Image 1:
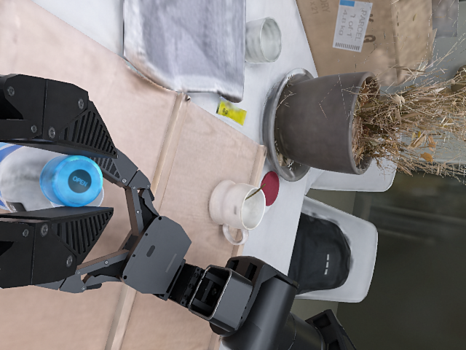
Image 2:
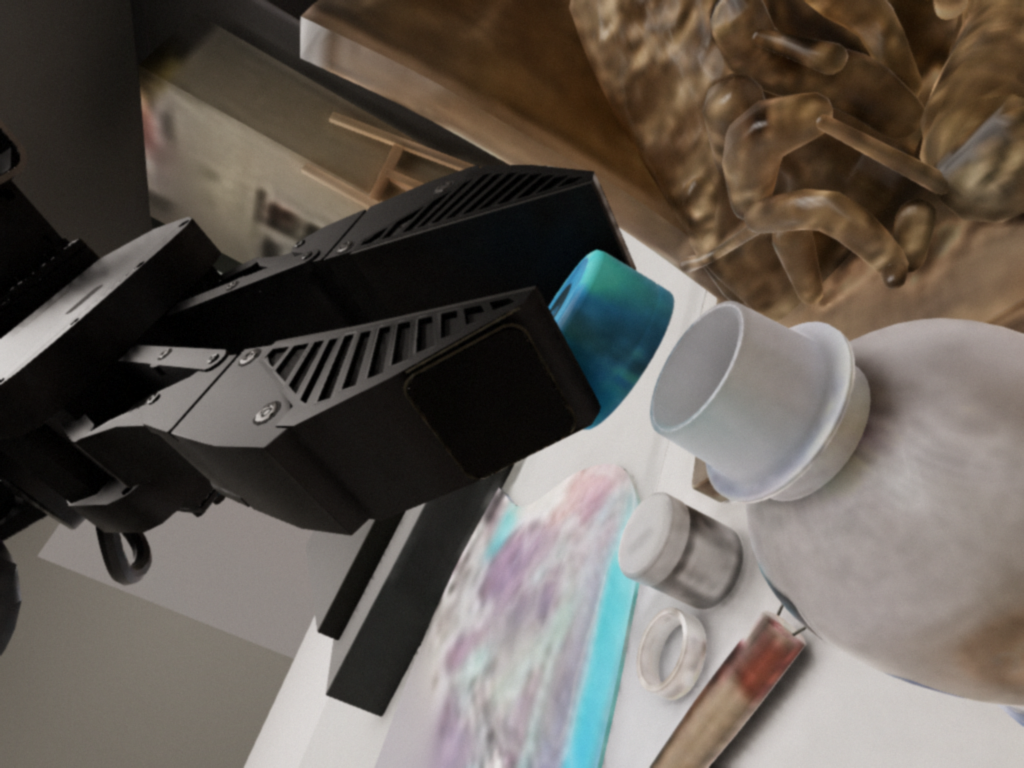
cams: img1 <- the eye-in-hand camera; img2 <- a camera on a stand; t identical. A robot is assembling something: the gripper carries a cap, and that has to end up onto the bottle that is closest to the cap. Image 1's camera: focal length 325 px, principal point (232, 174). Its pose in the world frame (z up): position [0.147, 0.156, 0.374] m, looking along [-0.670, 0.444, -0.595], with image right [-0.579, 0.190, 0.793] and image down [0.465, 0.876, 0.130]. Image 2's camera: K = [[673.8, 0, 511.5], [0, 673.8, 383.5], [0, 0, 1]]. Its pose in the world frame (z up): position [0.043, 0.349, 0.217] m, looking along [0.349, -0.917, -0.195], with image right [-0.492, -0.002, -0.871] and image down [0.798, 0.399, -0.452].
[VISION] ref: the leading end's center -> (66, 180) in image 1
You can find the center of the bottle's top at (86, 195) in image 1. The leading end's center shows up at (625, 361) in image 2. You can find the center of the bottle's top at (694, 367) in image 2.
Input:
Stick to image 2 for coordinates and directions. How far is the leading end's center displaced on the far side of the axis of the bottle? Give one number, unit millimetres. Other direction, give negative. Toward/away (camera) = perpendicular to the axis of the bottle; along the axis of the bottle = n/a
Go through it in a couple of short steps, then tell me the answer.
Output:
Image 2: leading end at (625, 361), bottle at (694, 367)
Image 1: leading end at (66, 180), bottle at (86, 195)
Let g be the gap along the axis, d the offset away from image 2's camera, and s the offset downward in image 2
s ≈ 5.0 mm
In image 2 it looks 11.6 mm out along the axis: 0.91 g + 0.4 d - 0.01 s = 11.6
In image 1 it looks -14.3 mm out along the axis: 0.51 g - 0.75 d - 0.42 s = -14.3
Solving: g = 4.4 mm, d = 19.2 mm
Final answer: +19.2
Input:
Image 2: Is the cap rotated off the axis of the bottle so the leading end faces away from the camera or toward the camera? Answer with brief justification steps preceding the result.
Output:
Leading end at (625, 361)
10 mm back along its center line: (582, 334)
If it were straight, that would be at (581, 337)
The difference has a component of 1.2 px away from the camera
At about 1.33 px/mm, that's 1.2 / 1.33 = 0.9 mm
Its rear end leans asin(0.9 / 10) = 5° that way, so its leading end points toward the camera
Final answer: toward
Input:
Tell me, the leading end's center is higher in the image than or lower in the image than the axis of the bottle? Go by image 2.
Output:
lower
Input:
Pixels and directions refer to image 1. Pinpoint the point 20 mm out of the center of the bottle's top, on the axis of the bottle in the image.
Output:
(103, 201)
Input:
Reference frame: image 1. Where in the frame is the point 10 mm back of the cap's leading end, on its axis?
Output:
(74, 180)
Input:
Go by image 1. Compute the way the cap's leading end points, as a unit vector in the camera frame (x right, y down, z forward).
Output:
[-0.79, -0.02, 0.62]
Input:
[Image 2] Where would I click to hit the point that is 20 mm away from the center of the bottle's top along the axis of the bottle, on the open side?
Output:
(591, 310)
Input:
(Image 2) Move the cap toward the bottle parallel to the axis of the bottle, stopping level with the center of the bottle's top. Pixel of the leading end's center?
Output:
(644, 371)
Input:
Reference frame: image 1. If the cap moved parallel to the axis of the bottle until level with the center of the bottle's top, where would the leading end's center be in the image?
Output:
(63, 179)
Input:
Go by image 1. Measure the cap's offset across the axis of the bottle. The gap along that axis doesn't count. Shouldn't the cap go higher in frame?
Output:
No
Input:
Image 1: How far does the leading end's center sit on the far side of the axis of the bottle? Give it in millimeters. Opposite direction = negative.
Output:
-19.1
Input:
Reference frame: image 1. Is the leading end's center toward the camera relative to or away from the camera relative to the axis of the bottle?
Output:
toward
